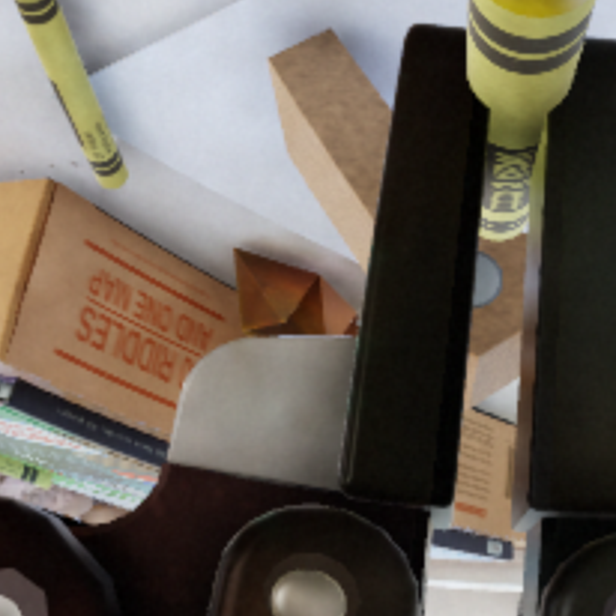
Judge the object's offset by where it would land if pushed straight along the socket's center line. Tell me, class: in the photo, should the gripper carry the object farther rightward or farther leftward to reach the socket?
It should carry it farther leftward.

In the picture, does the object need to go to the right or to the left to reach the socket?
It needs to go to the left.

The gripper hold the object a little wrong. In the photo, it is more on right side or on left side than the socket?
Right side

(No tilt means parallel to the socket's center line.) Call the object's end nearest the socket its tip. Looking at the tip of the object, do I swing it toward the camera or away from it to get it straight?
Toward

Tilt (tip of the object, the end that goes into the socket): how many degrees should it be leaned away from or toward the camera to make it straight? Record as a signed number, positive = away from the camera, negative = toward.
-13°

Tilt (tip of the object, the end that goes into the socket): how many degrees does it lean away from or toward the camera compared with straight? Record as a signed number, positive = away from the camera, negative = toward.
13°
